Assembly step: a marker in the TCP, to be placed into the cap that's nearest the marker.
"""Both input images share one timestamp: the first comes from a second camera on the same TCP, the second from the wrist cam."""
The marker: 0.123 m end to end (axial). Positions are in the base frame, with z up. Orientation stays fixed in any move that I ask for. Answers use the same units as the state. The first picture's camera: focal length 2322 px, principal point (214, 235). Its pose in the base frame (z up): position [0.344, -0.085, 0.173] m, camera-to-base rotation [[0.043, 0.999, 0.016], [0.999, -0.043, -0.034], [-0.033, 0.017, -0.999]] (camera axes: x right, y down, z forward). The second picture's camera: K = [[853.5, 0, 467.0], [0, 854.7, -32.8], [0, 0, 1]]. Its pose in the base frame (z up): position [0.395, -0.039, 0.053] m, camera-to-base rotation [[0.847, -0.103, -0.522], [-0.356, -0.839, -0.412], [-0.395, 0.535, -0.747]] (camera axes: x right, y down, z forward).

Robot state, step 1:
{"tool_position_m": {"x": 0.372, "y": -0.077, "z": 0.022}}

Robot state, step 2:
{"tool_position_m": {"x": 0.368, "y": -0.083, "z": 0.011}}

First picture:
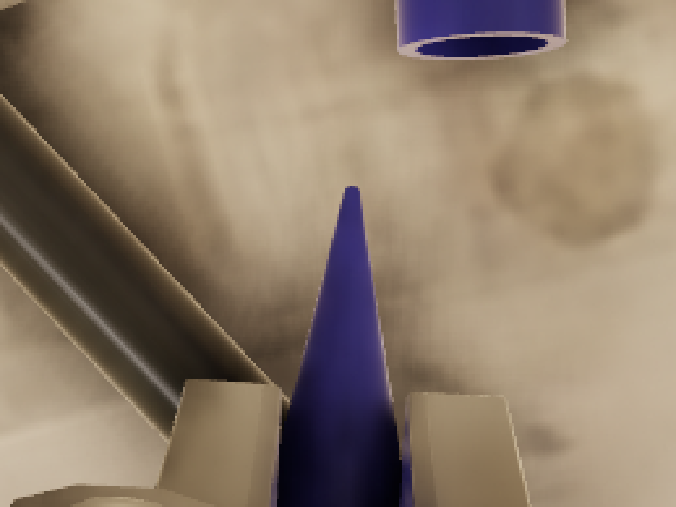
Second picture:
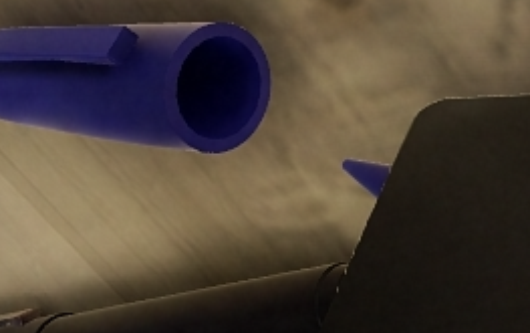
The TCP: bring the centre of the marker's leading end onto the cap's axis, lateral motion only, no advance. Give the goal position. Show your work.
Now at {"x": 0.368, "y": -0.083, "z": 0.011}
Move by {"x": 0.000, "y": 0.009, "z": 0.001}
x: 0.368 + 0.000 = 0.368
y: -0.083 + 0.009 = -0.074
z: 0.011 + 0.001 = 0.012
So: {"x": 0.368, "y": -0.074, "z": 0.012}

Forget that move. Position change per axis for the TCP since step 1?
{"x": -0.004, "y": -0.006, "z": -0.011}

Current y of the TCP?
-0.083
